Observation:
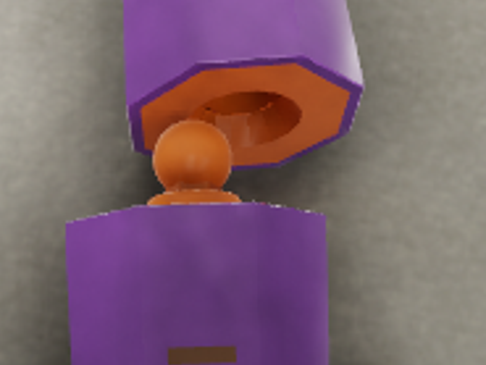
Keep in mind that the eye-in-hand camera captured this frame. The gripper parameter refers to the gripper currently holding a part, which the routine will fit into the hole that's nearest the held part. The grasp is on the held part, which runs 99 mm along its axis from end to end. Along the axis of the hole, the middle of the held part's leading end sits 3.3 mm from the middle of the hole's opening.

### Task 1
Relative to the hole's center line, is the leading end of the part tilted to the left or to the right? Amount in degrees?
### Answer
right, 3.7°

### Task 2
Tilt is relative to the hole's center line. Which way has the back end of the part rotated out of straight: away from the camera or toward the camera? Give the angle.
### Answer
Away from the camera, 11.6°

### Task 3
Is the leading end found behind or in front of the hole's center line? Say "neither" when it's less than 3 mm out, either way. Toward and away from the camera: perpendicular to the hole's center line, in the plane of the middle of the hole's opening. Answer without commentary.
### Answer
in front

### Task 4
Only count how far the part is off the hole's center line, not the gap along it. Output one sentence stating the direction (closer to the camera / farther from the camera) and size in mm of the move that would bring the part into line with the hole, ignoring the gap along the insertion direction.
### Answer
Move it 7.8 mm farther from the camera.
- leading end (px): (191, 121)
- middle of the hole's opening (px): (243, 120)
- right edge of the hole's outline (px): (299, 114)
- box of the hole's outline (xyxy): [188, 92, 298, 145]
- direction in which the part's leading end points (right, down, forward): [-0.03, -0.99, 0.15]
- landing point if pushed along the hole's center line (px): (189, 100)
